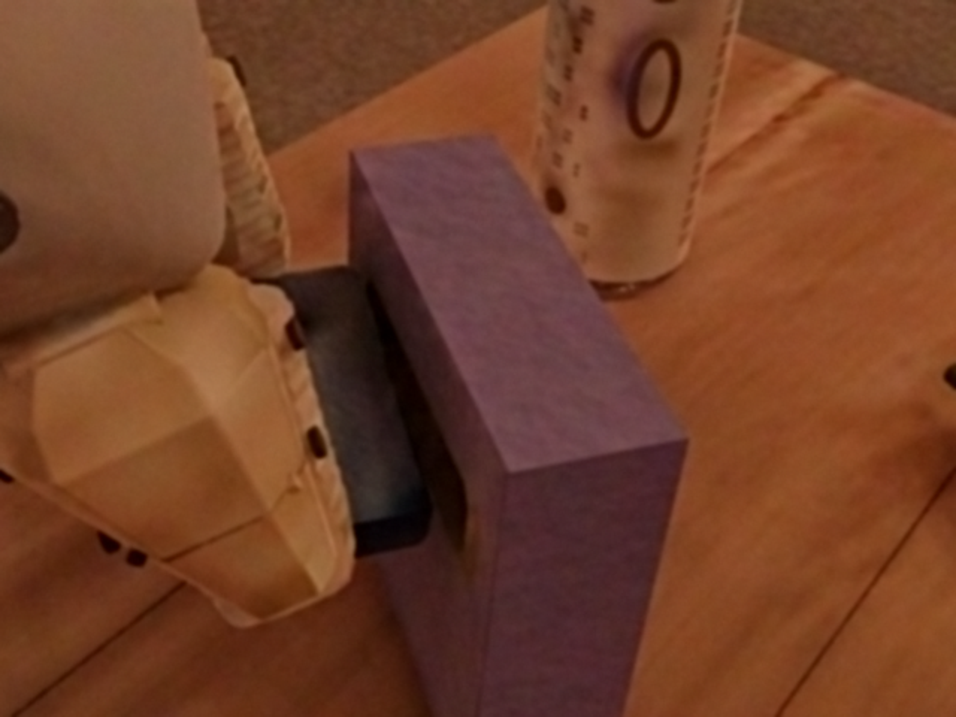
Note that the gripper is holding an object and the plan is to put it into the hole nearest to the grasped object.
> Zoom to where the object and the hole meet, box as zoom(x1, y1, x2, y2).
zoom(130, 120, 690, 680)
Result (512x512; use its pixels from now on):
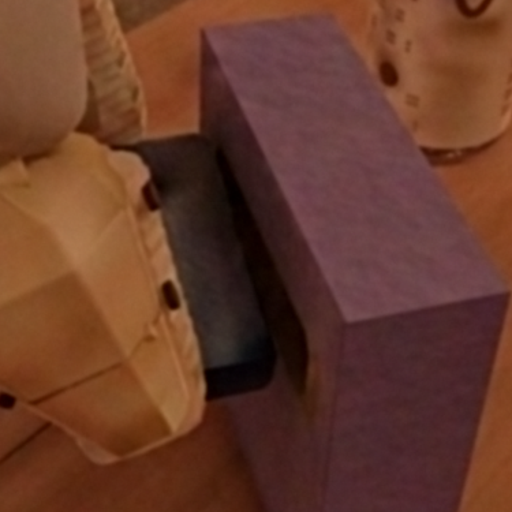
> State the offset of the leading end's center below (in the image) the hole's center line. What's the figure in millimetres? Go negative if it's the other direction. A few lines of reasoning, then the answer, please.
Leading end at x=241, y=251, hole at x=256, y=262
Gap along the axis ≈ 3.3 mm
Pushed straight in, it lands at x=252, y=249
Its miss has a component of 13.0 px up in the image
Scale that way ≈ 3.69 px/mm
Offset = 13.0 / 3.69 = 3.5 mm
Final answer: -3.5
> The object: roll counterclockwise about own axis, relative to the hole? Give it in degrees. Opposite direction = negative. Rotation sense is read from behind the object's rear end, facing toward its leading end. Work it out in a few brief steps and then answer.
Across its leading end, its midline runs from x=208, y=148 to x=278, y=370
Matched to the hole, that would run from x=208, y=165 to x=280, y=353
So it's rolled about 11° clockwise
Final answer: -11
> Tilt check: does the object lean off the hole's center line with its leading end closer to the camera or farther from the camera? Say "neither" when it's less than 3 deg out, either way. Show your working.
If it were straight, the object would be seen about 77° from end-on
It's seen about 79° from end-on
Its rear end leans 79 - 77 = 2° farther from the camera, so its leading end points closer to the camera
Final answer: neither
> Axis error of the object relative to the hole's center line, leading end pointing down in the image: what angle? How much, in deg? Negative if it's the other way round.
0
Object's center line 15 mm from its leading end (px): x=186, y=261
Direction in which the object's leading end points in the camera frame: [0.95, -0.16, 0.25]
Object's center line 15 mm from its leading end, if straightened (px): x=187, y=261
